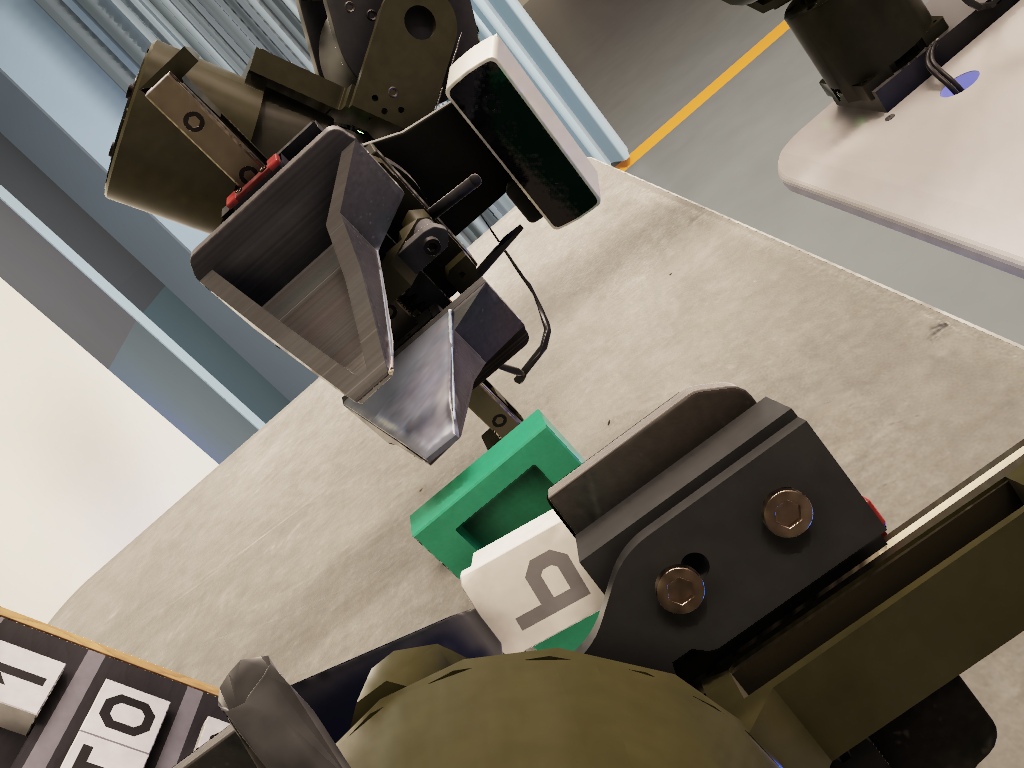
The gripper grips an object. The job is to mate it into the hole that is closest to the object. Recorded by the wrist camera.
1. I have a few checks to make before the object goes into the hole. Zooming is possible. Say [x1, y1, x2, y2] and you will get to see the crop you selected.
[340, 330, 670, 660]
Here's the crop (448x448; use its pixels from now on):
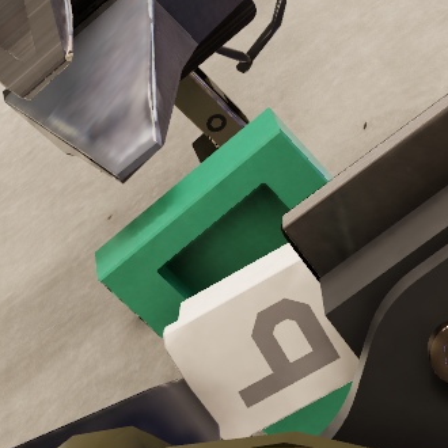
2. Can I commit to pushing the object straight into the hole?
Not yet. Swing the object's tail end 5 deg right and 15 deg farther from the camera, pivoting on its leading end. Roll it 10 deg counterclockwise, as seen from its tail end. Move the object 3.6 mm farther from the camera. Then push it straight in.
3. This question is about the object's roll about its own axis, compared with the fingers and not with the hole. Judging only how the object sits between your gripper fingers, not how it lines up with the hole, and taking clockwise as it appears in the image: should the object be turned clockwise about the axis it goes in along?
No
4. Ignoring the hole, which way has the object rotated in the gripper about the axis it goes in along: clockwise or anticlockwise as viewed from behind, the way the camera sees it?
clockwise
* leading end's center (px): (271, 324)
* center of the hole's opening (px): (252, 269)
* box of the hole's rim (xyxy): [155, 181, 345, 351]
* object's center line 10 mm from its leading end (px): (273, 347)
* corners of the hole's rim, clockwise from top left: (155, 270), (263, 181), (345, 267), (240, 351)
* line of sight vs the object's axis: 21 deg
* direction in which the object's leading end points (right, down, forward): [0.01, -0.15, 0.99]
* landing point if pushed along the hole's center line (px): (246, 253)
